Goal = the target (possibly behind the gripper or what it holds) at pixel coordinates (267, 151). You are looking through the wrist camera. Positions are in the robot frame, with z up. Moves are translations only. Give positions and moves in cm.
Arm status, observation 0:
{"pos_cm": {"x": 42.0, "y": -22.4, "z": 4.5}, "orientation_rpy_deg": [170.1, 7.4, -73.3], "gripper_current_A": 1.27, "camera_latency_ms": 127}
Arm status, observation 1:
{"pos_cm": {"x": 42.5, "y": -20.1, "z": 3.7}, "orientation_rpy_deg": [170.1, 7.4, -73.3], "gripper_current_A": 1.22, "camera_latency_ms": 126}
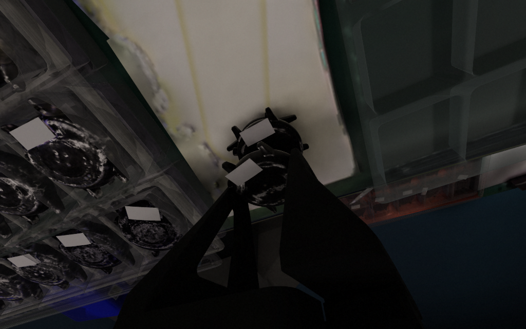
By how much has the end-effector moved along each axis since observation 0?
{"x": 0.5, "y": 2.3, "z": -0.8}

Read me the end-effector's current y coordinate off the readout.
-20.1

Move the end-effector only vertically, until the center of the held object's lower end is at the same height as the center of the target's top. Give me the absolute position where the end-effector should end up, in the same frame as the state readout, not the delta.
{"x": 42.5, "y": -20.1, "z": 2.8}

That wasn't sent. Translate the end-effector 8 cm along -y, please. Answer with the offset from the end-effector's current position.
{"x": 0.0, "y": -8.0, "z": 0.0}
